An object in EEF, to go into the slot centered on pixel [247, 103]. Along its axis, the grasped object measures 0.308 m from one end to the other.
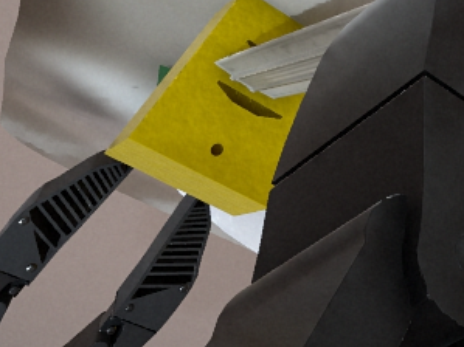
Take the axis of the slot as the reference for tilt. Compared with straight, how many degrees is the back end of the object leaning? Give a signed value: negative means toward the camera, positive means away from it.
-5°

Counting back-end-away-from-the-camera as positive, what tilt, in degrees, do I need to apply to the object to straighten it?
5 degrees

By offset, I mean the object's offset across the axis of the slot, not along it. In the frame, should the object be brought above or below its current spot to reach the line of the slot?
Below

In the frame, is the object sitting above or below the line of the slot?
Above

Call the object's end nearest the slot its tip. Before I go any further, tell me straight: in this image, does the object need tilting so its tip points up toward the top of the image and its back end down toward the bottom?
No

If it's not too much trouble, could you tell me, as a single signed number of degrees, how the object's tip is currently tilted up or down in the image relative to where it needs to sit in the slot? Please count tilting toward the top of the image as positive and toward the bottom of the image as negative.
+5°
